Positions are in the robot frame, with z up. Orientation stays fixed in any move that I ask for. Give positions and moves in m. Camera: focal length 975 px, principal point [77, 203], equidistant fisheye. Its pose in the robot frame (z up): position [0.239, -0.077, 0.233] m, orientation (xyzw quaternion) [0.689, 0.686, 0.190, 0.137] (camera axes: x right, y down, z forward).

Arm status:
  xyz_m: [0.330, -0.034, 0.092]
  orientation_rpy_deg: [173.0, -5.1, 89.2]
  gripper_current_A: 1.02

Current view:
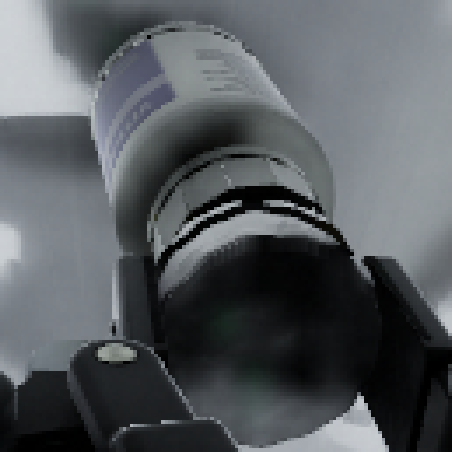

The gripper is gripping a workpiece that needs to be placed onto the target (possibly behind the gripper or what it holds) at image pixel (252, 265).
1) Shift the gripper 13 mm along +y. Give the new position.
[0.330, -0.021, 0.092]
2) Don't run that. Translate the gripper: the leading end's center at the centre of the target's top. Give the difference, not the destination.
[-0.001, 0.003, -0.013]
